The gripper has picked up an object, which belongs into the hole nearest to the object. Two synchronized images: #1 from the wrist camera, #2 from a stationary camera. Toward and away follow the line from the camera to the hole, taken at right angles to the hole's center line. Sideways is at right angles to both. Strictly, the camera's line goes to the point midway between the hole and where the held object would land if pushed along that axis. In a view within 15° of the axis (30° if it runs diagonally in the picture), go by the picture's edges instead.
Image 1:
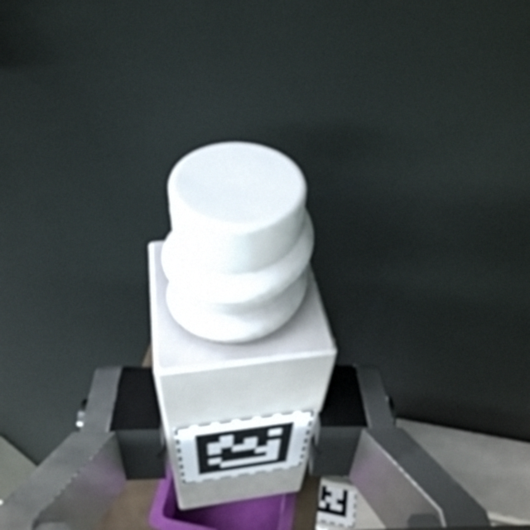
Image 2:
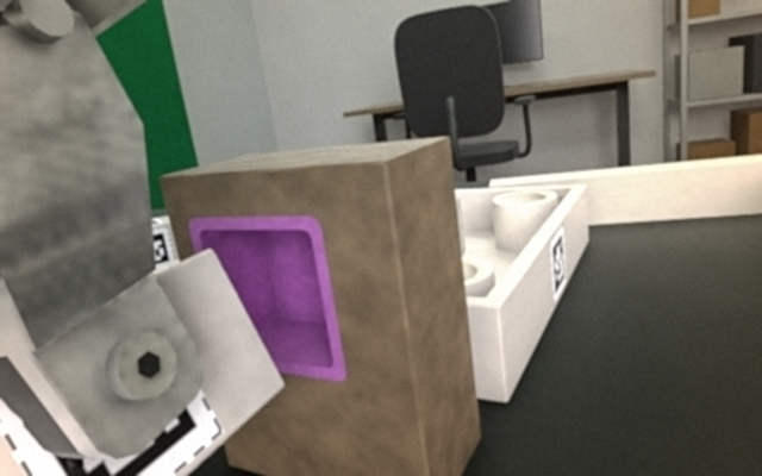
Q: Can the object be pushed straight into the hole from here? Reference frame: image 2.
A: Not yet. Twist the object 20 degrees clockwise, as seen from its tail end. Then slide it straight in.
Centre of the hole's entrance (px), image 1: (231, 470)
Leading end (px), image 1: (233, 442)
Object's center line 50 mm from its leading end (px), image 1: (235, 332)
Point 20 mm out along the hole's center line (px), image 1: (232, 442)
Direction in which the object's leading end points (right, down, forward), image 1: [-0.05, 0.68, 0.73]
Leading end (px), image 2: (203, 334)
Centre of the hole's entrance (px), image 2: (264, 297)
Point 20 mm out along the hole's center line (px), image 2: (200, 335)
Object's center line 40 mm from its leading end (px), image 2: (3, 464)
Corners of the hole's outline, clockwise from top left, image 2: (198, 229), (309, 229), (334, 369), (227, 353)
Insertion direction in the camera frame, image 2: [0.47, -0.29, 0.83]
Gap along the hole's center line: 19.2 mm
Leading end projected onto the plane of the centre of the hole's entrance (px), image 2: (264, 298)
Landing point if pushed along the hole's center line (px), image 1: (232, 469)
